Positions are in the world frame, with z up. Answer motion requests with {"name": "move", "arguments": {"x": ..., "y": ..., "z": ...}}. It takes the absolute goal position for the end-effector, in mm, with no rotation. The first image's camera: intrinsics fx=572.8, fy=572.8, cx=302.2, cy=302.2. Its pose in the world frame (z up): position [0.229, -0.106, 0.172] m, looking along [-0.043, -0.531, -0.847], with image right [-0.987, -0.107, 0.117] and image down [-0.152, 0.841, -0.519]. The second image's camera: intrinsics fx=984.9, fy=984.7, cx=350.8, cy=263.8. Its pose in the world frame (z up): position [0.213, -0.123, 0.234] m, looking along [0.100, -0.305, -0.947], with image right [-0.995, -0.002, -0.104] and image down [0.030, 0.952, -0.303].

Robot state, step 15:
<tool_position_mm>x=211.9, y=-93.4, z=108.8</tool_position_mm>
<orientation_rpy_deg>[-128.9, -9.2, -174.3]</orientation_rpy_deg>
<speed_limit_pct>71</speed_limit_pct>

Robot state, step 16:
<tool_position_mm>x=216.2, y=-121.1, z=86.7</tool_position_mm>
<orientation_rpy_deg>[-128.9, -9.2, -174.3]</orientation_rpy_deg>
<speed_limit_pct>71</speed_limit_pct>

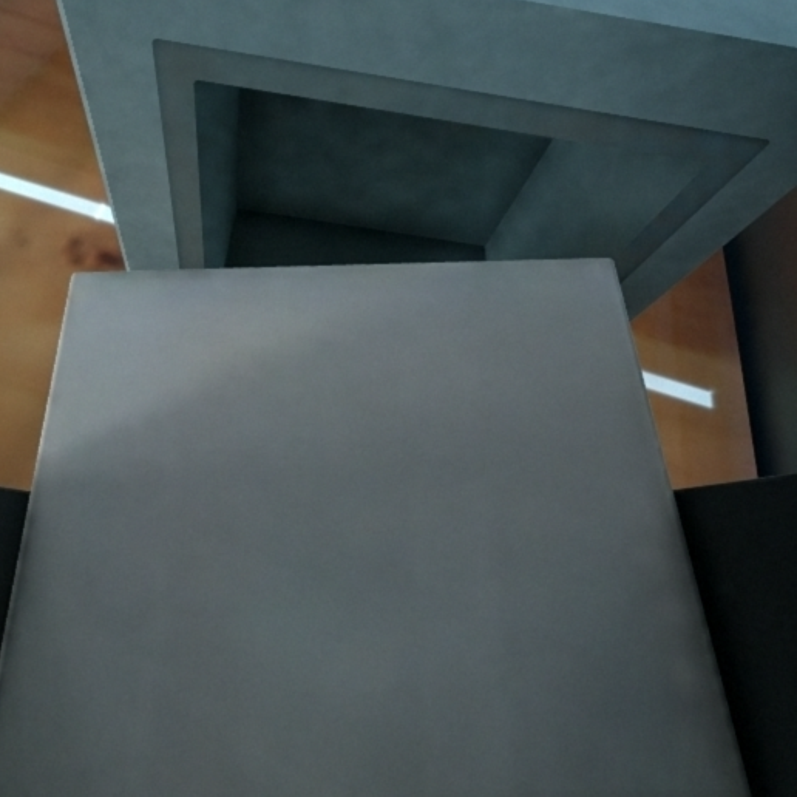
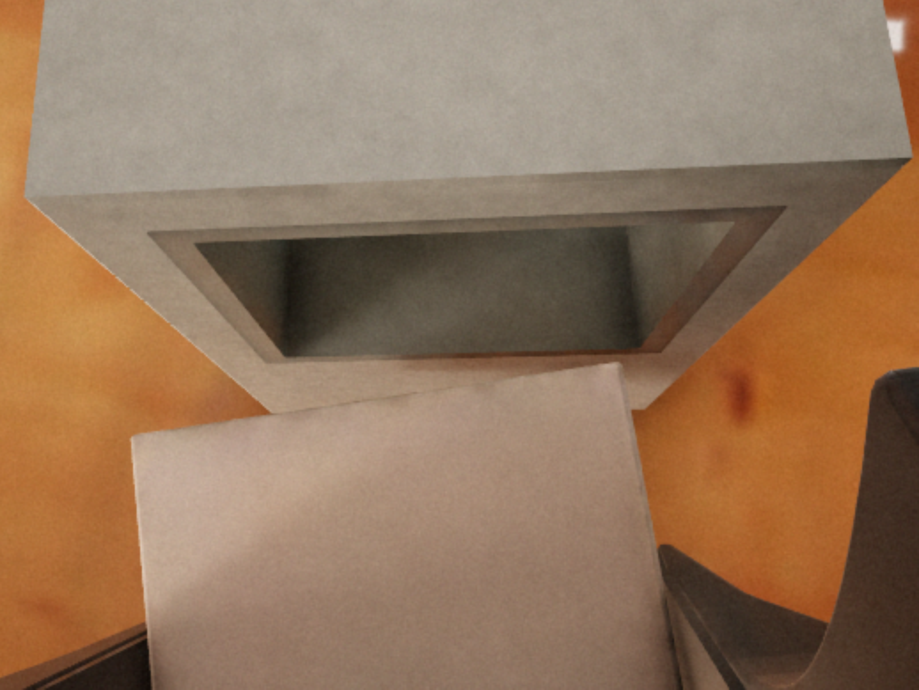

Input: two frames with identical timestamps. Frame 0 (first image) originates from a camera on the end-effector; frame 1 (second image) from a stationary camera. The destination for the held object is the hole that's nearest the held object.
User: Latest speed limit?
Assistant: 71%
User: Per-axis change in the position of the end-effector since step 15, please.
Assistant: x=4.3, y=-27.7, z=-22.1
